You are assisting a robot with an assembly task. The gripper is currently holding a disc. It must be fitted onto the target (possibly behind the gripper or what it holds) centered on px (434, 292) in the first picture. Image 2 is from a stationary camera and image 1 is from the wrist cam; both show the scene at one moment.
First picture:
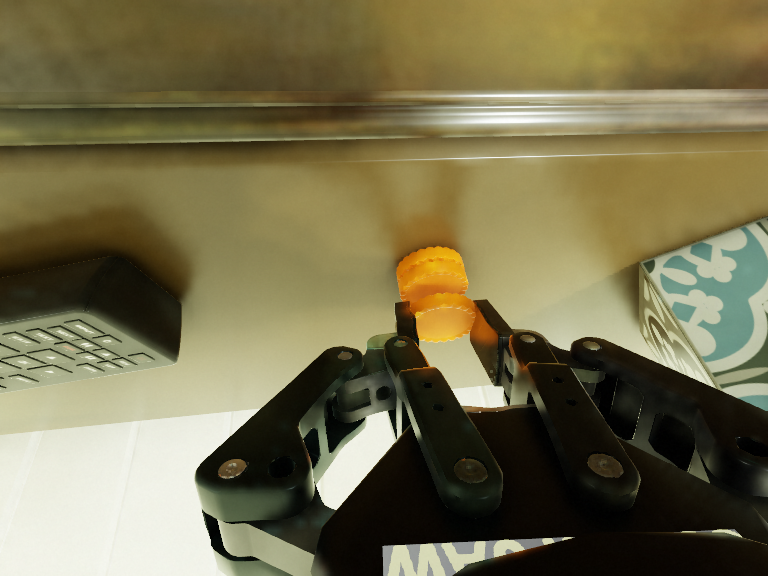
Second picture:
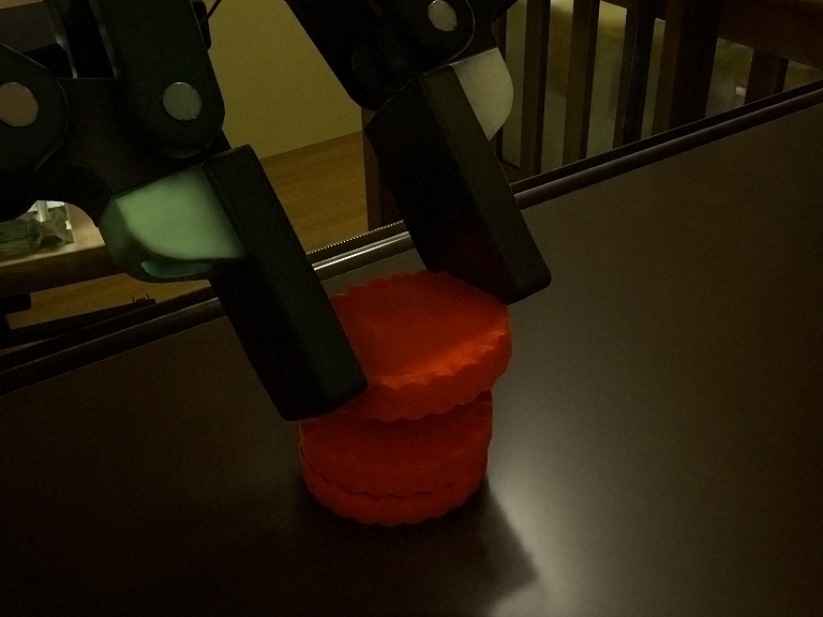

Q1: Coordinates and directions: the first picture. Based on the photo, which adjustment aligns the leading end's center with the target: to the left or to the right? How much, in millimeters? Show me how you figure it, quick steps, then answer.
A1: Leading end at (440, 312), target at (434, 292)
Gap along the axis ≈ 9.5 mm
Pushed straight on, it lands at (436, 295)
Its miss has a component of 0.9 px to the right
Scale that way ≈ 2.15 px/mm
Offset = 0.9 / 2.15 = 0.4 mm
Final answer: 0.4 mm left

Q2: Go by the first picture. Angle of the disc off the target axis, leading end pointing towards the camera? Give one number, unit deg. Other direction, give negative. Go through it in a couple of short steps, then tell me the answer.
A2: If it were straight, the disc would be seen about 62° from end-on
It's seen about 57° from end-on
Its tail end leans 62 - 57 = 5° nearer to the camera, so its leading end points further from the camera
Final answer: -5

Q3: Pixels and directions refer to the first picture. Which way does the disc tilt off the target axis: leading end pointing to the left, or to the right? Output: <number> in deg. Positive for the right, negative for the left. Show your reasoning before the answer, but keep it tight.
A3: Leading end at (440, 312)
10 mm back along its center line: (443, 331)
If it were straight, that would be at (444, 332)
The difference has a component of 1.3 px to the left
At about 2.28 px/mm, that's 1.3 / 2.28 = 0.6 mm
Its tail end leans asin(0.6 / 10) = 3° that way, so its leading end points to the right
Final answer: 3

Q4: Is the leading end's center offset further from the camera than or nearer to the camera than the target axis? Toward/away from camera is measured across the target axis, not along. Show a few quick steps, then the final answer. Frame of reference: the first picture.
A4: The first picture: leading end at (440, 312), target at (434, 292)
The second picture: leading end at (410, 357), target at (395, 399)
Let g be the gap along the axis, d the offset away from the first picture's camera, and s the offset to the right in the first picture
s ≈ 0.4 mm
In the first picture it looks 9.8 mm out along the axis: 0.86 g + 0.51 d = 9.8
In the second picture it looks 6.3 mm out along the axis: 0.79 g - 0.41 d + 0.46 s = 6.3
Solving: g = 9.4 mm, d = 3.3 mm
Final answer: further

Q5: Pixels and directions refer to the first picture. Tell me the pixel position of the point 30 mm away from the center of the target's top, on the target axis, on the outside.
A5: (448, 351)

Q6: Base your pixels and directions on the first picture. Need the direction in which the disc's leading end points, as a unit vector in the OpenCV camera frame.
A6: [-0.04, -0.79, 0.61]

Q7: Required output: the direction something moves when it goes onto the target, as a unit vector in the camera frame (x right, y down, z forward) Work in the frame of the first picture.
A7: [-0.12, -0.83, 0.54]

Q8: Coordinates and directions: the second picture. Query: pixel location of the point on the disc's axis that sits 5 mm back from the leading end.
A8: (405, 331)

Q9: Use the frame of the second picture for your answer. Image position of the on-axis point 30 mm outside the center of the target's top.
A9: (386, 237)

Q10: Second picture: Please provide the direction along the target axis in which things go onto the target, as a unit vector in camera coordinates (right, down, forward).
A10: [0.03, 0.84, 0.54]

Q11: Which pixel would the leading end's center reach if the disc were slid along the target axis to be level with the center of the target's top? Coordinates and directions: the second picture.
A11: (412, 405)
